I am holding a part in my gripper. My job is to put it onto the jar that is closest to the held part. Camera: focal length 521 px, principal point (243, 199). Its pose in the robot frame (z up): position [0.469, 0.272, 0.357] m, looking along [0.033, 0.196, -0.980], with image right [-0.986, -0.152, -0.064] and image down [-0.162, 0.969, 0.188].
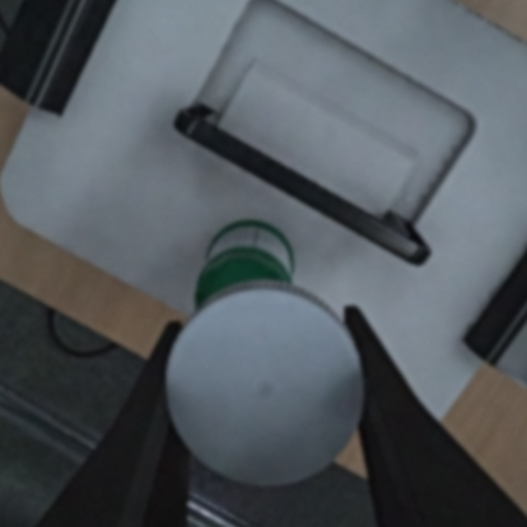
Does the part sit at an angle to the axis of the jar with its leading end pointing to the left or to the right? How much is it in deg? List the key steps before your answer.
Leading end at (265, 372)
10 mm back along its center line: (263, 389)
If it were straight, that would be at (263, 398)
The difference has a component of 1.6 px to the left
At about 4.98 px/mm, that's 1.6 / 4.98 = 0.3 mm
Its rear end leans asin(0.3 / 10) = 2° that way, so its leading end points to the right
Final answer: Right, 2°

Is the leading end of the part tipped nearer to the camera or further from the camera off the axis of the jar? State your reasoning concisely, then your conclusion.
If it were straight, the part would be seen about 29° from end-on
It's seen about 19° from end-on
Its rear end leans 29 - 19 = 10° nearer to the camera, so its leading end points further from the camera
Final answer: Further

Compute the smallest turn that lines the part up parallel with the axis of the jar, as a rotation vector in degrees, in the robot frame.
[-10, -2, 0]

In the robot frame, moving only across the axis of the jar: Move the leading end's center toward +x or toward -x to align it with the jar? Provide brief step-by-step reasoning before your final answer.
Move to the right ≈ -8.0 mm, along [-1.00, -0.05, 0.00]
Move further from the camera ≈ 12.8 mm, along [-0.05, 1.00, 0.00]
x: -8.0 × -1.0 + 12.8 × -0.05 = 7.4 mm
Final answer: +x

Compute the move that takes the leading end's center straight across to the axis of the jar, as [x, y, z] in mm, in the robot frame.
[7.4, 13.1, 0.0]

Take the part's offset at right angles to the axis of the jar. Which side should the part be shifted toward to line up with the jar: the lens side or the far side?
the far side

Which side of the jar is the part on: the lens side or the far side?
the lens side

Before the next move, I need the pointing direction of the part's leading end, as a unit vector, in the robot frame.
[-0.04, 0.17, -0.98]

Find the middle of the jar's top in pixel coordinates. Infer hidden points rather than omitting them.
(242, 305)

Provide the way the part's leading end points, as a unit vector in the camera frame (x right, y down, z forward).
[0.08, -0.01, 1.00]

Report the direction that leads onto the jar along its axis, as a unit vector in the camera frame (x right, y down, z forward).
[0.06, -0.19, 0.98]

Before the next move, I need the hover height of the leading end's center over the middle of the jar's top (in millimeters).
67.0 mm

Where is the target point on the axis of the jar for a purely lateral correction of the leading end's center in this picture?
(223, 419)

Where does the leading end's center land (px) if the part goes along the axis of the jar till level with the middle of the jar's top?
(269, 273)
